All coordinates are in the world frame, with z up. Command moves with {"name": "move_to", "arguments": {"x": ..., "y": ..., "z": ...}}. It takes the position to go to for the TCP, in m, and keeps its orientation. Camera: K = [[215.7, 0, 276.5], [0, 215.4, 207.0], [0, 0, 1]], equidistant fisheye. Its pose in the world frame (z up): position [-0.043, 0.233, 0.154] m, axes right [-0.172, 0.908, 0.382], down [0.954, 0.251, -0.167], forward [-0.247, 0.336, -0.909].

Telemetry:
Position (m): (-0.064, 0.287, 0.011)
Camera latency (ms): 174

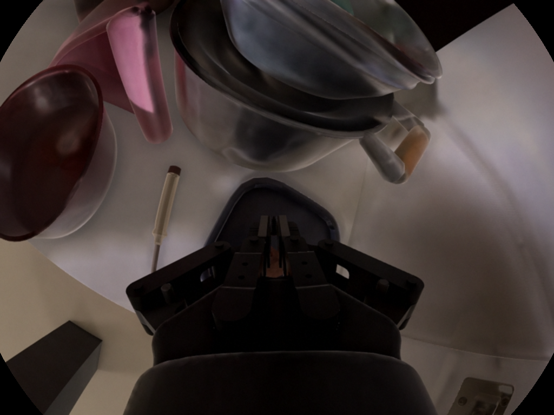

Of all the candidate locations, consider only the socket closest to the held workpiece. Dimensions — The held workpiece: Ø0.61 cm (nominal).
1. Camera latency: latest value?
174 ms
